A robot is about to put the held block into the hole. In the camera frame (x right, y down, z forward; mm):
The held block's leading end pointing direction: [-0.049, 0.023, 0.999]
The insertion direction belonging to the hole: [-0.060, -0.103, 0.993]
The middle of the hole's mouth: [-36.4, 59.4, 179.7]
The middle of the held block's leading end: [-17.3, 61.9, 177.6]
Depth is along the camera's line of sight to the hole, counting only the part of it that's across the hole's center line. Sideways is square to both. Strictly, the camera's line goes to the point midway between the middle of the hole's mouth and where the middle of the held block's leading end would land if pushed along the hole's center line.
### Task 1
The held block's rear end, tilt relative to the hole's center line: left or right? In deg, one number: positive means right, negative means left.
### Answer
-2
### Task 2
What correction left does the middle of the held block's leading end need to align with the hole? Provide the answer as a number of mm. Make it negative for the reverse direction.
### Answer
+19
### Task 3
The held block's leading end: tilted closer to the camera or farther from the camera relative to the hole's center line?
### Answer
farther
